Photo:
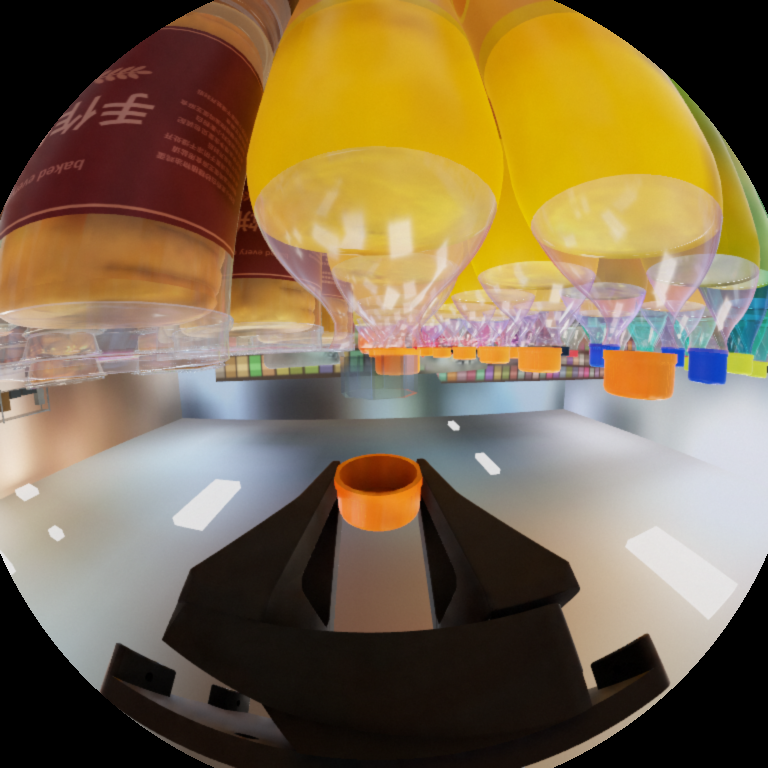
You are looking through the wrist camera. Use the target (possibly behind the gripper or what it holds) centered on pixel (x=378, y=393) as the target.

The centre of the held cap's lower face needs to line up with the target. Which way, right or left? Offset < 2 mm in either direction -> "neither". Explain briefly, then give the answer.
Leading end at [378, 472], target at [378, 393]
Gap along the axis ≈ 28.0 mm
Pushed straight on, it lands at [376, 394]
Its miss has a component of 2.8 px left
Scale that way ≈ 2.98 px/mm
Offset = 2.8 / 2.98 = 0.9 mm
Answer: neither

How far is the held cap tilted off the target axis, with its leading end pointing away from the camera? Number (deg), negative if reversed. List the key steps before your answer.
Leading end at [378, 472]
10 mm back along its center line: [378, 495]
If it were straight, that would be at [378, 496]
The difference has a component of 0.9 px farther from the camera
At about 1.29 px/mm, that's 0.9 / 1.29 = 0.7 mm
Its rear end leans asin(0.7 / 10) = 4° that way, so its leading end points closer to the camera
Answer: -4
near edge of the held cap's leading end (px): [378, 496]
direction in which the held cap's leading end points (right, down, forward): [-0.02, -0.98, -0.19]
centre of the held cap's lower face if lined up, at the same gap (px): [380, 469]
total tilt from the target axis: 4°
